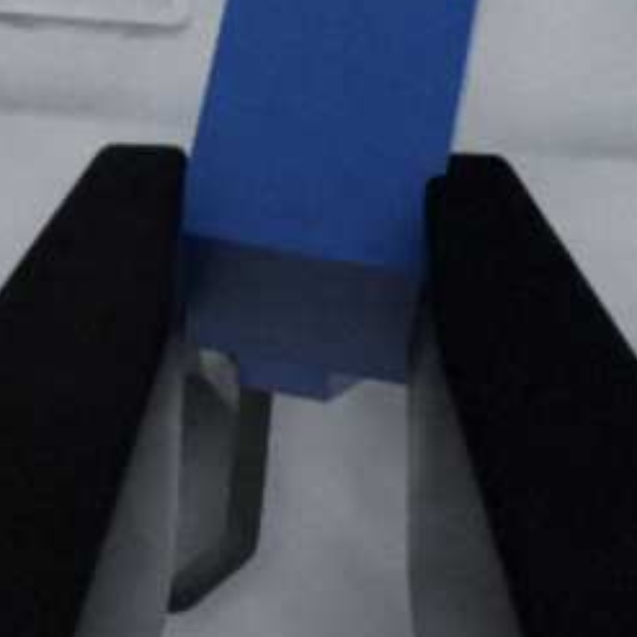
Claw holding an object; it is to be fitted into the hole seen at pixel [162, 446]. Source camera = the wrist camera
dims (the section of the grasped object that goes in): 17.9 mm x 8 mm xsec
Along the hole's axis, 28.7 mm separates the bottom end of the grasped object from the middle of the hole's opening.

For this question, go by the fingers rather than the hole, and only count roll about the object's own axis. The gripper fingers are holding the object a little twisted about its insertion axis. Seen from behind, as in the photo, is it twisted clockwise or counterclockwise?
Clockwise
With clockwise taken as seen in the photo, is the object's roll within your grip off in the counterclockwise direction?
No
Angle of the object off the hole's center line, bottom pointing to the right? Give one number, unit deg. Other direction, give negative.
0
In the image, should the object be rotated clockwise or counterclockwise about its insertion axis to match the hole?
counterclockwise
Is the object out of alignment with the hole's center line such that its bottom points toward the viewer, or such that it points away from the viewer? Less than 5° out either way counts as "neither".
neither
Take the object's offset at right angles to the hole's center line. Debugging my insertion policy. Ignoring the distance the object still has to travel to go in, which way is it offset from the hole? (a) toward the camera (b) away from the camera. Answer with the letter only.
b
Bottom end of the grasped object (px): (334, 254)
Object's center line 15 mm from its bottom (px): (338, 152)
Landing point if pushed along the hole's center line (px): (328, 408)
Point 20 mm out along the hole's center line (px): (145, 348)
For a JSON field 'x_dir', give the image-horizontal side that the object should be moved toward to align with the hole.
left
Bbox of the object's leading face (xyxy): [241, 106, 416, 400]
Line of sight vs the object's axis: 21°
